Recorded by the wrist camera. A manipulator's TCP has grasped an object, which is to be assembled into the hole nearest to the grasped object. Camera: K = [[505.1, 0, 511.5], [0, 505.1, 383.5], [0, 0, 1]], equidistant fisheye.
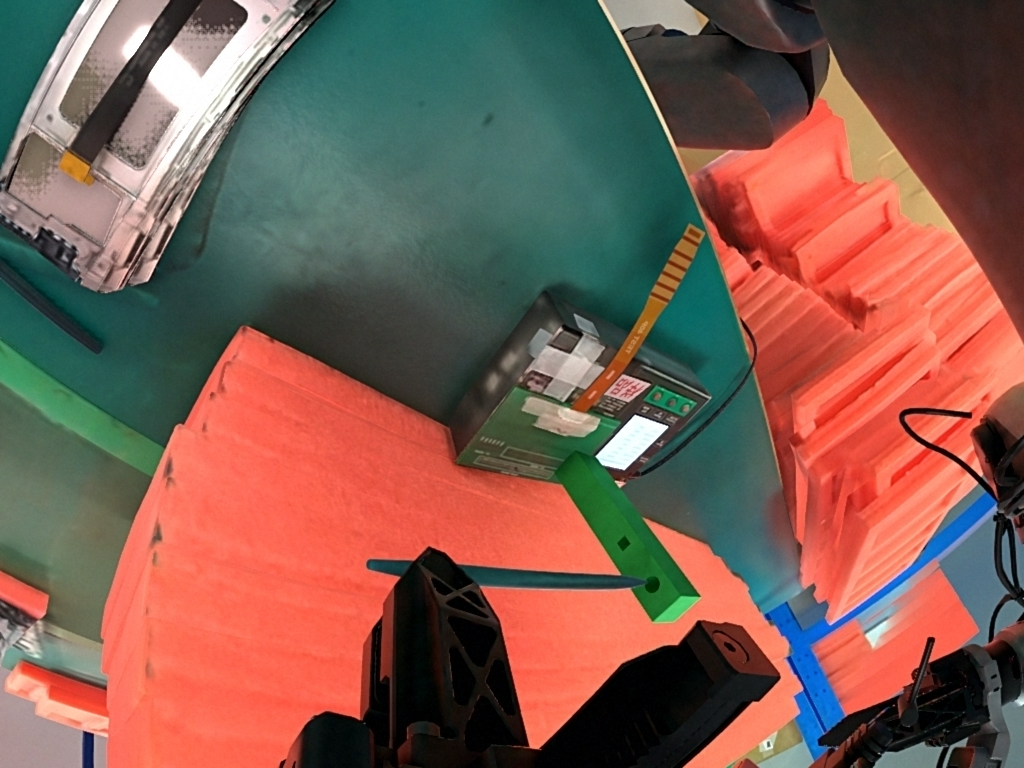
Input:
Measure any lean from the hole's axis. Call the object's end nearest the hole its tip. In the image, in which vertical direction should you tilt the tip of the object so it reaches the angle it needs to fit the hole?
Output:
Down
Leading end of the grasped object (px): (646, 582)
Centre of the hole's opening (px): (652, 584)
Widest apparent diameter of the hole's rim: 17 px
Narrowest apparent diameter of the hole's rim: 15 px
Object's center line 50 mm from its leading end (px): (574, 581)
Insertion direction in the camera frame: [0.73, 0.35, 0.59]
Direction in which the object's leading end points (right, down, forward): [0.74, 0.30, 0.61]
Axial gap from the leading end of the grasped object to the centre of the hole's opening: 5.0 mm
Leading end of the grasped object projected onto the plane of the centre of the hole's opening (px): (651, 582)
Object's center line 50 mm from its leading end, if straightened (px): (576, 574)
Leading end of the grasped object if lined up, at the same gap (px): (646, 583)
